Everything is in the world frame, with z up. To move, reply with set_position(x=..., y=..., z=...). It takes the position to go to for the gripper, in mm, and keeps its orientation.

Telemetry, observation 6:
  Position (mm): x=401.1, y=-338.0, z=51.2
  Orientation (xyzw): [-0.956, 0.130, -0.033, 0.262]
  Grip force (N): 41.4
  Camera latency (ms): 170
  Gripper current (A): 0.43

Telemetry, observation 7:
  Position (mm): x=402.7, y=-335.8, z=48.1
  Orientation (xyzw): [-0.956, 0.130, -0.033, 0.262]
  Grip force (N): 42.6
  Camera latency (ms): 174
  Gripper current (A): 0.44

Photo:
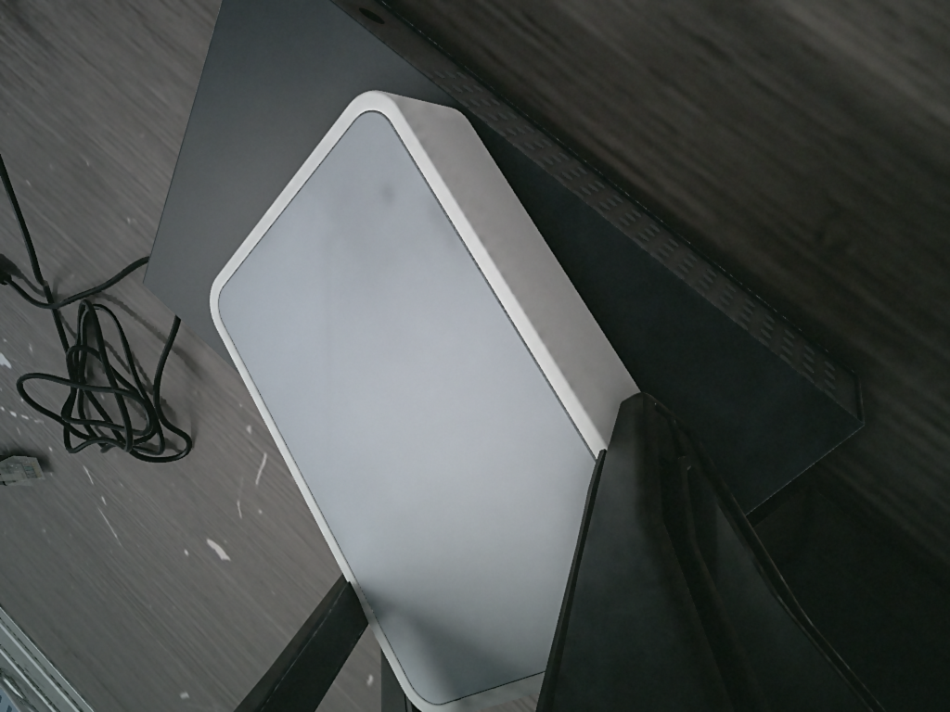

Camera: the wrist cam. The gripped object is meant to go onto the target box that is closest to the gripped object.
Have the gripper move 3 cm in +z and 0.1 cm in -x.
set_position(x=401.7, y=-335.8, z=78.1)
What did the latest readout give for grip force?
42.6 N
